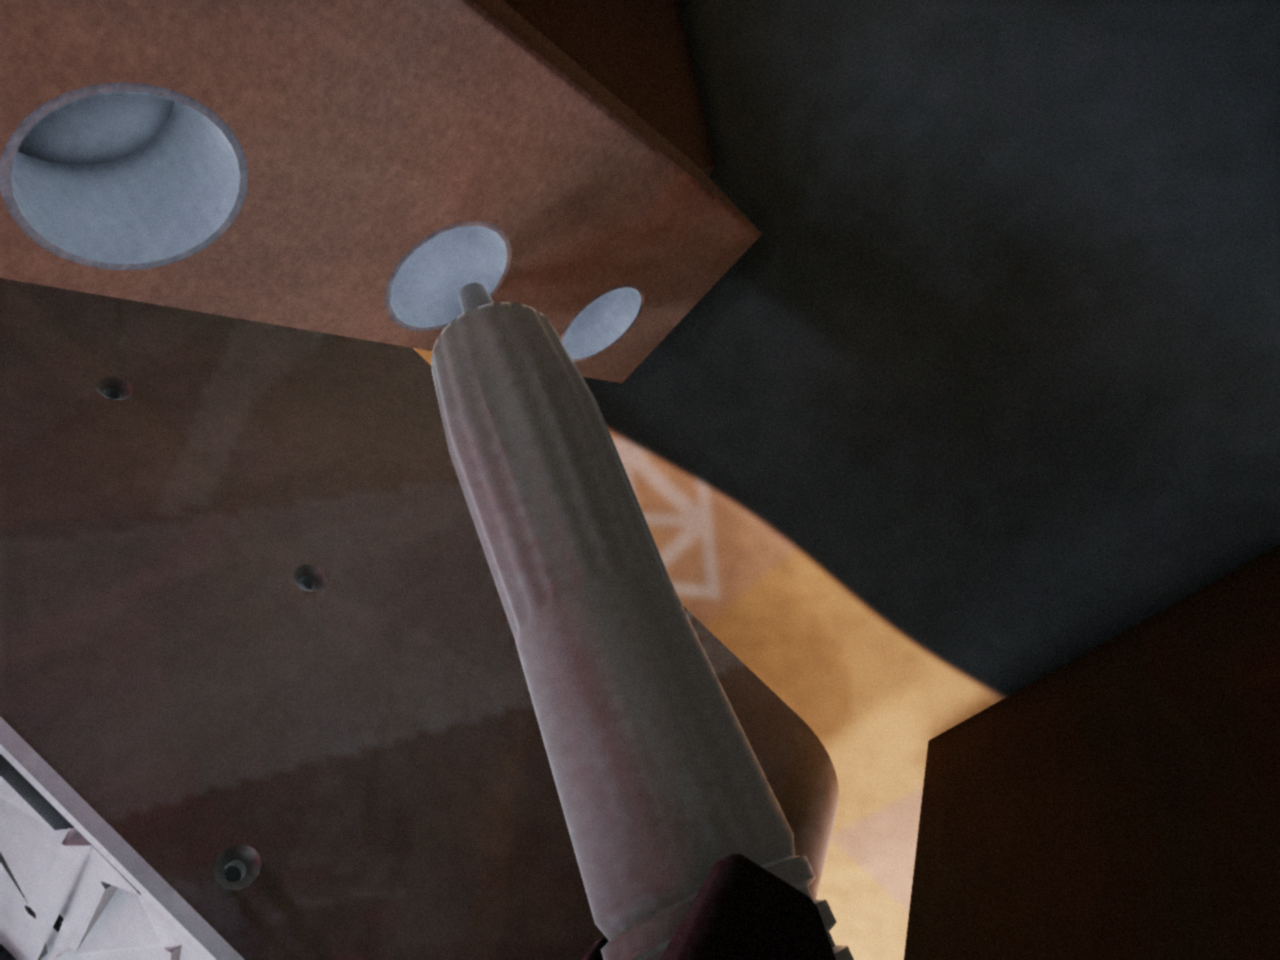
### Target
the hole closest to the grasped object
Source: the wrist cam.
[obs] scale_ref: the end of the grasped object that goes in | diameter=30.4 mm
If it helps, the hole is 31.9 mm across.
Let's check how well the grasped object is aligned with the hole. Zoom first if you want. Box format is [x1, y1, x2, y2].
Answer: [300, 10, 920, 630]
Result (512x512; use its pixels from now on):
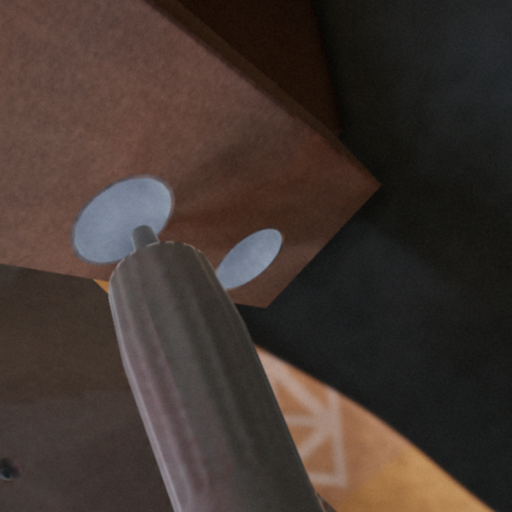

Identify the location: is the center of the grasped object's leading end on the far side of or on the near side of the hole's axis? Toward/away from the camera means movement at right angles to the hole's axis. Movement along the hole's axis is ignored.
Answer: Far side

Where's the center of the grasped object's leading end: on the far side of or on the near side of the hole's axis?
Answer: Far side

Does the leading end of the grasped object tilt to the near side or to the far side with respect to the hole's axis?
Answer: Far side

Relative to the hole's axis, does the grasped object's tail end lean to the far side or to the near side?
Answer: Near side

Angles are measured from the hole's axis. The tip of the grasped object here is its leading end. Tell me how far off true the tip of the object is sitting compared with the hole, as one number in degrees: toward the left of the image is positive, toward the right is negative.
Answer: -11°

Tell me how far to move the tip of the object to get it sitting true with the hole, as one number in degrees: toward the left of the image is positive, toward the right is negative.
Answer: 11°

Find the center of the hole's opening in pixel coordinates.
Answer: [124, 222]

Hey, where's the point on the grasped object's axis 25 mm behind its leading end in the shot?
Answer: [164, 292]

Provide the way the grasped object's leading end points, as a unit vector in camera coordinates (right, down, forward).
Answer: [-0.36, -0.77, 0.53]

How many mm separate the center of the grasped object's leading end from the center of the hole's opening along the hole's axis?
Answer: 5.2 mm

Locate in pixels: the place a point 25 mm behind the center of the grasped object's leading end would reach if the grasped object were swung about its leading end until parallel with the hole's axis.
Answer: [188, 295]

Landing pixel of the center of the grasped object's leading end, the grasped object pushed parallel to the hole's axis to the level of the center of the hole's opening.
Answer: [133, 223]

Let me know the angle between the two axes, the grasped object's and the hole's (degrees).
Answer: 20

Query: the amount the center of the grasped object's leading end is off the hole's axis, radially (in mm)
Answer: 3.7
